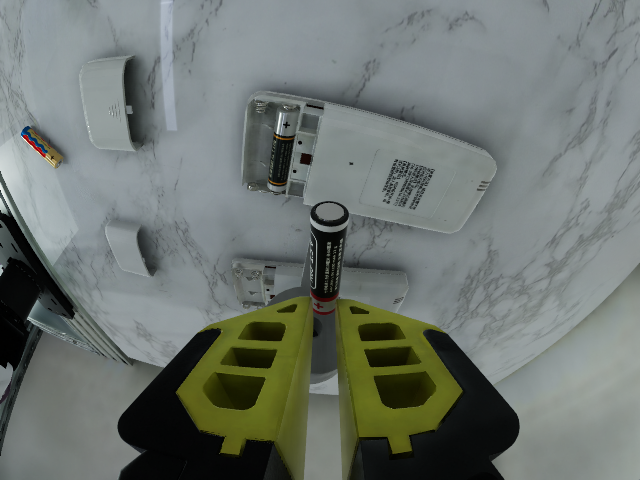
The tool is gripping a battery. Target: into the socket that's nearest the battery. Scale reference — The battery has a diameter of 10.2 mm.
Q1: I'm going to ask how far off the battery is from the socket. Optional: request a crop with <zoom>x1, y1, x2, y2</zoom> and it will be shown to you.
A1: <zoom>240, 210, 420, 390</zoom>
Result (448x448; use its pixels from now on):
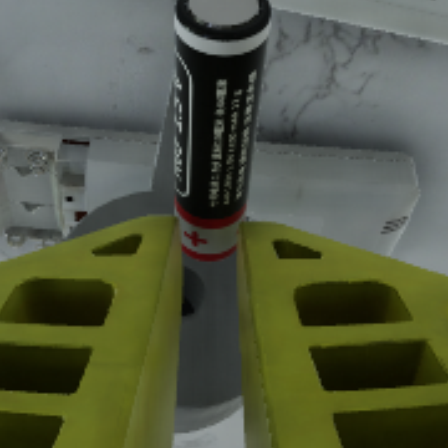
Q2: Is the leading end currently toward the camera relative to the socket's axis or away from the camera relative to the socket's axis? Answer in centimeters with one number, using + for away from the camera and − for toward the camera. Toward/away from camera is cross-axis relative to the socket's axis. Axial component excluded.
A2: -0.58
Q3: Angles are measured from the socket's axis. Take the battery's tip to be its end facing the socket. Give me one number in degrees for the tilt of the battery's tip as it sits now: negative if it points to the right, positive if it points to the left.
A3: -10°
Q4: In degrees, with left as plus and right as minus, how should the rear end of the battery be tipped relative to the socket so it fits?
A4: -10°
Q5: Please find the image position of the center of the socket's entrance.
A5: x=176, y=289
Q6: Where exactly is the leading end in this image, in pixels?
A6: x=208, y=238
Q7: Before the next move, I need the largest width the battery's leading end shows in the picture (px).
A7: 66 px
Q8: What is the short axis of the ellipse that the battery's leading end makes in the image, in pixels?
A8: 55 px
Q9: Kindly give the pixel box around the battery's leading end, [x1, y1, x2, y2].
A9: [174, 211, 241, 266]
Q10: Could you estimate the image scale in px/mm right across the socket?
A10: 5.4
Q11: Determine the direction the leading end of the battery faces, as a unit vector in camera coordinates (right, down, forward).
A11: [-0.03, 0.72, 0.70]
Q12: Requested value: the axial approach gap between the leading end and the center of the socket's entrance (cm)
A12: 2.84 cm
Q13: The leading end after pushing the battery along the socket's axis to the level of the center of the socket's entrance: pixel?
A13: x=175, y=318
